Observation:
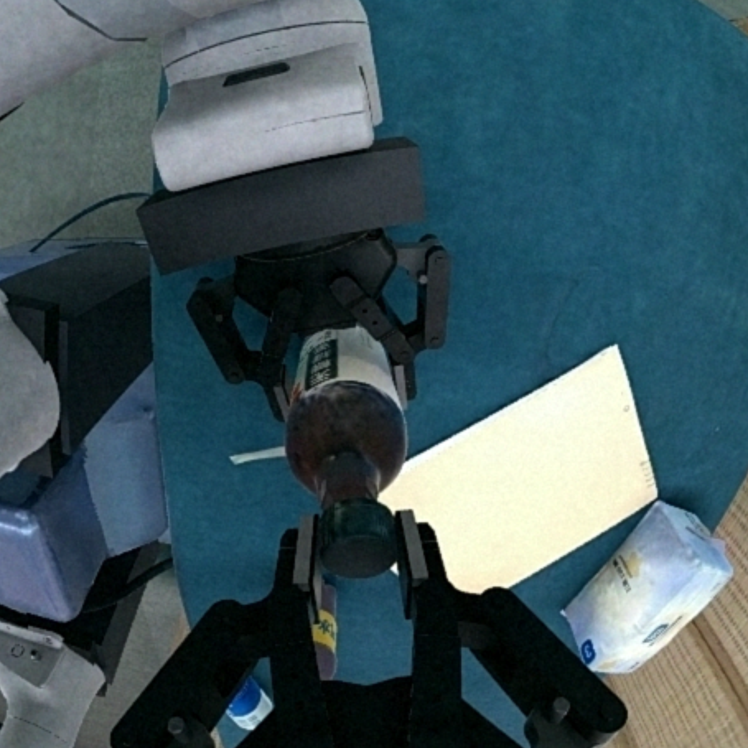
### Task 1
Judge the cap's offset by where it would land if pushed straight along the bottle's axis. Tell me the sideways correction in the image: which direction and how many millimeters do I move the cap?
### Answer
Left, 3 mm
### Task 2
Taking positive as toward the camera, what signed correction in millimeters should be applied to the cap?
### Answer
-4 mm
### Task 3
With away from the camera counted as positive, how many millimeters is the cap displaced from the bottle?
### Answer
-4 mm
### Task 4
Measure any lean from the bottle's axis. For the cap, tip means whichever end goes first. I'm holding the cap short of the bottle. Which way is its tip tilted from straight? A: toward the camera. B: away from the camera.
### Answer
A
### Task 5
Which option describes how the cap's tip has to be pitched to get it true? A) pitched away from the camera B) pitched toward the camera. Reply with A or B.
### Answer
A
